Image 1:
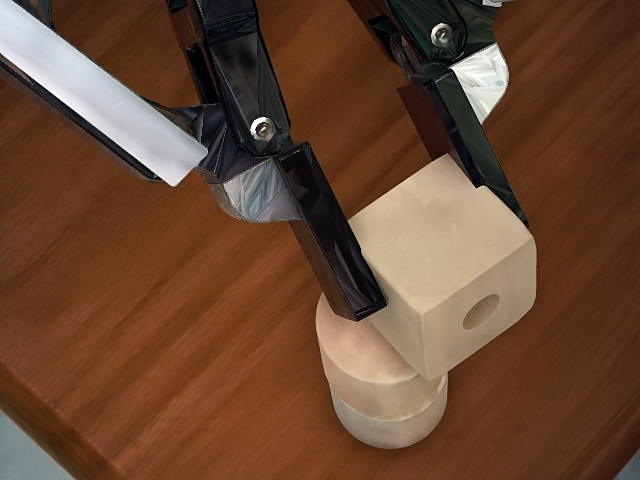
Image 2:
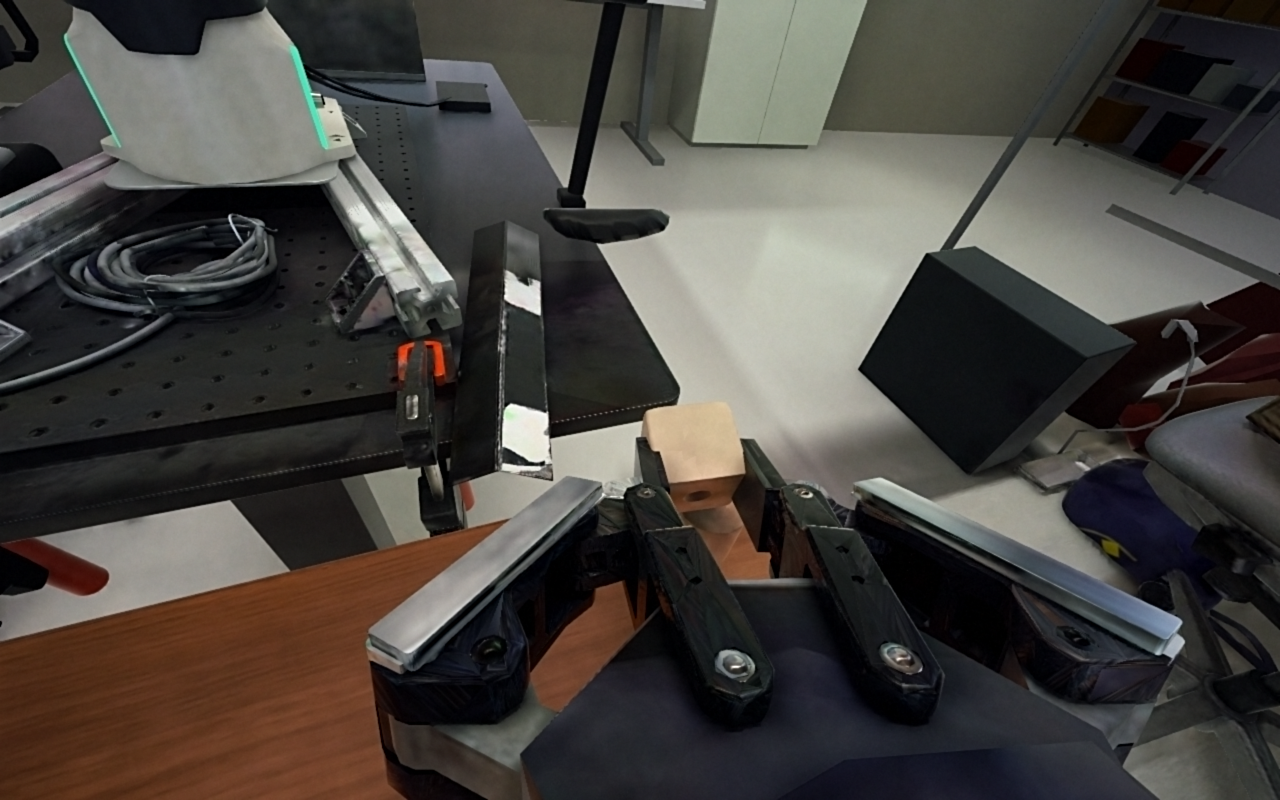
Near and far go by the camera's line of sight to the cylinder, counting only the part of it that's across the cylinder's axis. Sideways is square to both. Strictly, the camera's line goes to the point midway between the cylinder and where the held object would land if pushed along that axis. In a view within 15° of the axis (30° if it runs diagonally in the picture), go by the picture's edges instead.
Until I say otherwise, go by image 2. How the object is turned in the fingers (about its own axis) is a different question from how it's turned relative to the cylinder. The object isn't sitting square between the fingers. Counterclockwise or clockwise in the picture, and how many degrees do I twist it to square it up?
Clockwise, 7°

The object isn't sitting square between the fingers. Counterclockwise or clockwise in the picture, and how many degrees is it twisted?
Counterclockwise, 7°

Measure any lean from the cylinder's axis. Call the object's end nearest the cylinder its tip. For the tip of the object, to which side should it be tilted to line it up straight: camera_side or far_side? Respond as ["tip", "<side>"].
["tip", "camera_side"]

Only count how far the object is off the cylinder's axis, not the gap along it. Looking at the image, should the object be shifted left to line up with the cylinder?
No

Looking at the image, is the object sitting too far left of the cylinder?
Yes
